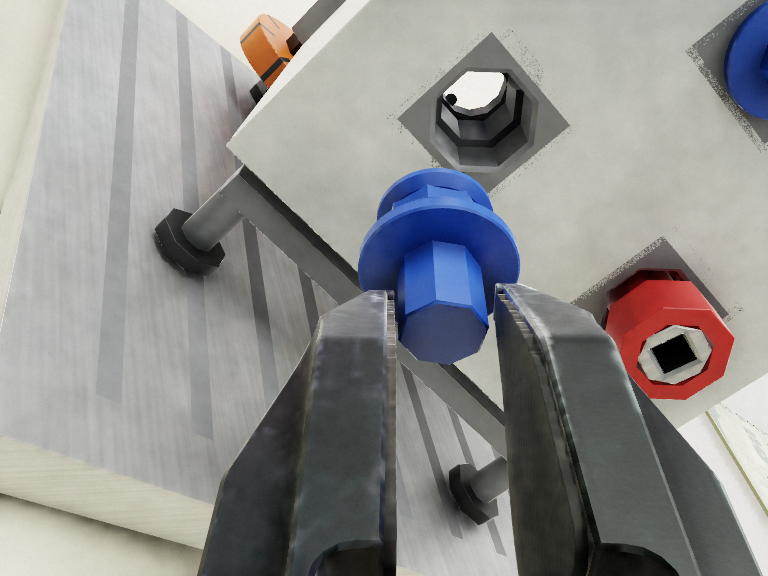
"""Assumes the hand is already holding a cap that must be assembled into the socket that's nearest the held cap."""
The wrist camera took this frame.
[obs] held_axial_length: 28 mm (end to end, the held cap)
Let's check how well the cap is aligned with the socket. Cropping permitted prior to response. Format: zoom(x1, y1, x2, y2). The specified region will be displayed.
zoom(200, 20, 590, 410)
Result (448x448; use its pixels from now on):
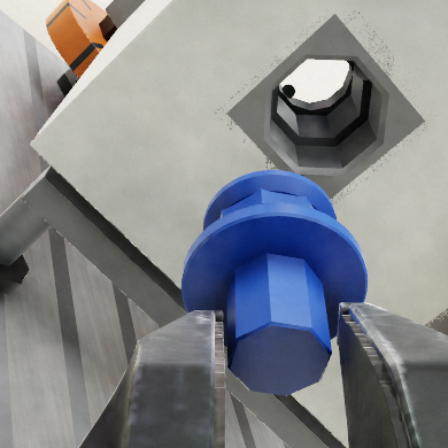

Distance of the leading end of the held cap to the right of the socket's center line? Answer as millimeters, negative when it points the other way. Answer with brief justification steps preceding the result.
Leading end at (269, 218), socket at (326, 116)
Gap along the axis ≈ 36.4 mm
Pushed straight in, it lands at (265, 141)
Its miss has a component of 64.4 px left
Scale that way ≈ 5.84 px/mm
Offset = 64.4 / 5.84 = 11.0 mm
=> -11.0

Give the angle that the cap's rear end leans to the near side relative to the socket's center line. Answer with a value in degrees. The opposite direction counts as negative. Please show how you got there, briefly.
Leading end at (269, 218)
20 mm back along its center line: (276, 315)
If it were straight, that would be at (272, 282)
The difference has a component of 34.8 px to the far side
At about 7.57 px/mm, that's 34.8 / 7.57 = 4.6 mm
Its rear end leans asin(4.6 / 20) = 13° that way, so its leading end points to the near side
=> -13

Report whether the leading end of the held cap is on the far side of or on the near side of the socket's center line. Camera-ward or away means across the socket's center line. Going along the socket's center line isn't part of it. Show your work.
Leading end at (269, 218), socket at (326, 116)
Gap along the axis ≈ 36.4 mm
Pushed straight in, it lands at (265, 141)
Its miss has a component of 12.6 px to the far side
Scale that way ≈ 5.66 px/mm
Offset = 12.6 / 5.66 = 2.2 mm
=> far side
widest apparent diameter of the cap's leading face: 125 px
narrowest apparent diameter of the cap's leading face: 102 px
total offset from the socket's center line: 11.2 mm
